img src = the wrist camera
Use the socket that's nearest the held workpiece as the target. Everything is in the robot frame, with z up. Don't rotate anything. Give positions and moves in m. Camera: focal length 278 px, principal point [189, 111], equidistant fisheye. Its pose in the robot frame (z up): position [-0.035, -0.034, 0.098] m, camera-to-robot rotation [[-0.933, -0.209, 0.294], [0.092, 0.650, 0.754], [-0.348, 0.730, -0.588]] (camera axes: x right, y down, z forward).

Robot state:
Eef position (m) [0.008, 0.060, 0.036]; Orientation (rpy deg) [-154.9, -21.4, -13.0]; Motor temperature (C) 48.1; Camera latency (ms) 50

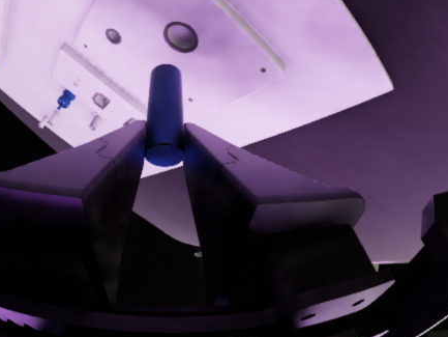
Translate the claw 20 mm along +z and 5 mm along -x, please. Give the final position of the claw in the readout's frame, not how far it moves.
[0.003, 0.060, 0.056]
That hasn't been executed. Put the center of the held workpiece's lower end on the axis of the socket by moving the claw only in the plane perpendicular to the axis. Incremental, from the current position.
[0.003, -0.003, 0.000]
